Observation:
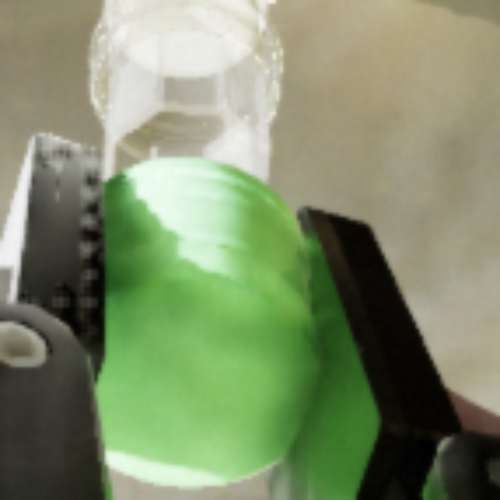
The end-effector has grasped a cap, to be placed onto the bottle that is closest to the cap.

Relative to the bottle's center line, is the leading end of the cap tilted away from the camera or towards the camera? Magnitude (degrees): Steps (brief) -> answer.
If it were straight, the cap would be seen about 46° from end-on
It's seen about 41° from end-on
Its tail end leans 46 - 41 = 5° towards the camera, so its leading end points away from the camera
=> away, 5 degrees
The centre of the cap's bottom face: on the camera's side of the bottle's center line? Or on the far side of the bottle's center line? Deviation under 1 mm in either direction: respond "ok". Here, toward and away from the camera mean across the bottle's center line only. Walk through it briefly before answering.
Leading end at (186, 255), bottle at (184, 170)
Gap along the axis ≈ 12.6 mm
Pushed straight on, it lands at (186, 170)
Its miss has a component of 0.6 px away from the camera
Scale that way ≈ 6.79 px/mm
Offset = 0.6 / 6.79 = 0.1 mm
=> ok
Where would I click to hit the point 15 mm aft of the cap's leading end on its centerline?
(186, 368)
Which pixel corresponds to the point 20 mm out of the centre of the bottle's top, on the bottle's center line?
(184, 311)
